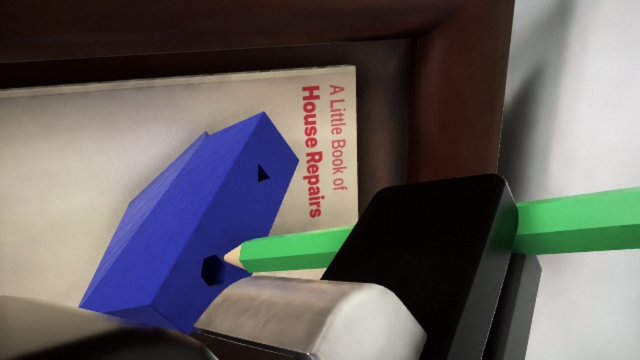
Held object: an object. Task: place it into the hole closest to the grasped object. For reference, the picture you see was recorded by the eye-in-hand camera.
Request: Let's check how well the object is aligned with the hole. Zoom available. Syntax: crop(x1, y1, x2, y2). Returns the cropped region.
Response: crop(120, 160, 320, 360)
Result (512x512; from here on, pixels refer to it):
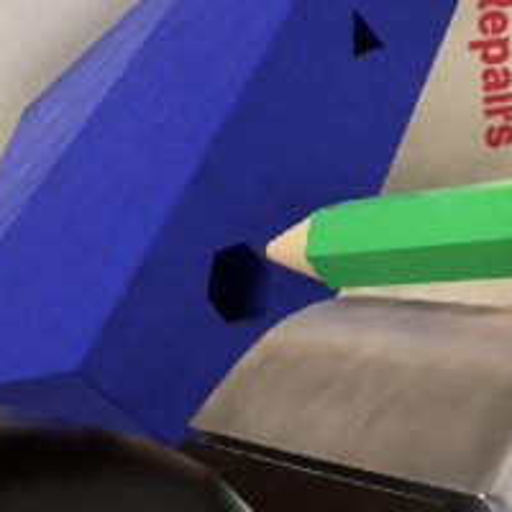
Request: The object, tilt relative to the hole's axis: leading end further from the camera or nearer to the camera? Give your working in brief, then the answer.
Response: Leading end at (256, 252)
20 mm back along its center line: (408, 237)
If it were straight, that would be at (426, 213)
The difference has a component of 19.6 px nearer to the camera
At about 7.09 px/mm, that's 19.6 / 7.09 = 2.8 mm
Its back end leans asin(2.8 / 20) = 8° that way, so its leading end points further from the camera
Final answer: Further
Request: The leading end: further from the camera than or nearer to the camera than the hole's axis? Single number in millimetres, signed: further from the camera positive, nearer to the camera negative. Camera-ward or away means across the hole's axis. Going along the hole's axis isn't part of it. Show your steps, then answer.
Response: Leading end at (256, 252), hole at (240, 285)
Gap along the axis ≈ 6.3 mm
Pushed straight in, it lands at (210, 263)
Its miss has a component of 25.9 px nearer to the camera
Scale that way ≈ 7.7 px/mm
Offset = 25.9 / 7.7 = 3.4 mm
Final answer: -3.4
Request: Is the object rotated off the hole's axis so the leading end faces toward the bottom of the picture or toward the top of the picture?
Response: Up
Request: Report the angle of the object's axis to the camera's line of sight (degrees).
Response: 38°
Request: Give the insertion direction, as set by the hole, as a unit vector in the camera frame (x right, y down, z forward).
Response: [-0.84, 0.26, 0.48]
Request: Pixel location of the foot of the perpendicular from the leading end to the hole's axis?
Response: (286, 275)
